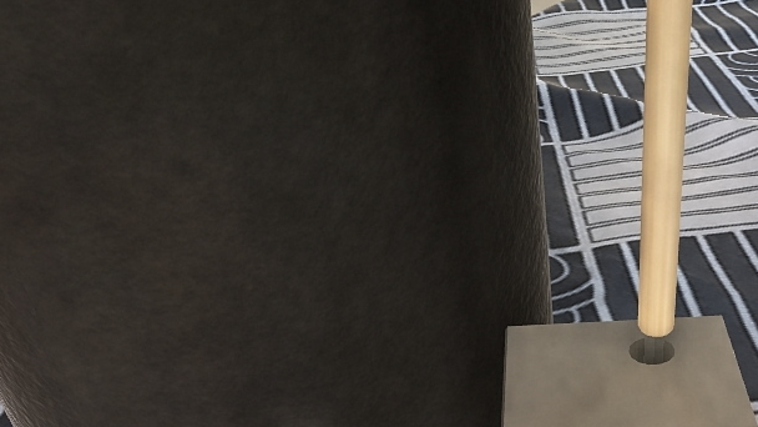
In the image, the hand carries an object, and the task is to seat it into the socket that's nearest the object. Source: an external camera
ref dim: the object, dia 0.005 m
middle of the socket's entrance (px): (651, 350)
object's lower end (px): (655, 328)
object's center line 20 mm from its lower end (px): (661, 202)
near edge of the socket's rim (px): (651, 364)
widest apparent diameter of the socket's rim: 47 px
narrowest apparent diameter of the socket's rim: 27 px
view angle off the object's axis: 53 deg
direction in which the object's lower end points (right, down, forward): [0.11, 0.81, 0.58]
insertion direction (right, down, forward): [0.12, 0.82, 0.55]
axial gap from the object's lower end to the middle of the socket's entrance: 2.4 mm
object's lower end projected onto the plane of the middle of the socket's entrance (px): (655, 342)
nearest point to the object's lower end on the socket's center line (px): (651, 336)
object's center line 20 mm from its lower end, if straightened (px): (658, 200)
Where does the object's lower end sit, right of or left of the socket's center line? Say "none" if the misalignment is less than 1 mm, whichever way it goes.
none
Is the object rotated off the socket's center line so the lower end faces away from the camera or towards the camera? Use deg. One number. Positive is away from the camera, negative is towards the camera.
2
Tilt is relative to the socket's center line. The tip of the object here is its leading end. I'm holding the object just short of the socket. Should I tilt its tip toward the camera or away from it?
Toward the camera.
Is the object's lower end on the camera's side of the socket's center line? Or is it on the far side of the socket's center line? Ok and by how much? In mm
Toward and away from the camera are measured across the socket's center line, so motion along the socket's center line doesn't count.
2.0 mm to the far side
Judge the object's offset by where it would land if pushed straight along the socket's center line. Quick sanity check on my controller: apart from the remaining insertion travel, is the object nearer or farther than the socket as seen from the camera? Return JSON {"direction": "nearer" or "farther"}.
{"direction": "farther"}
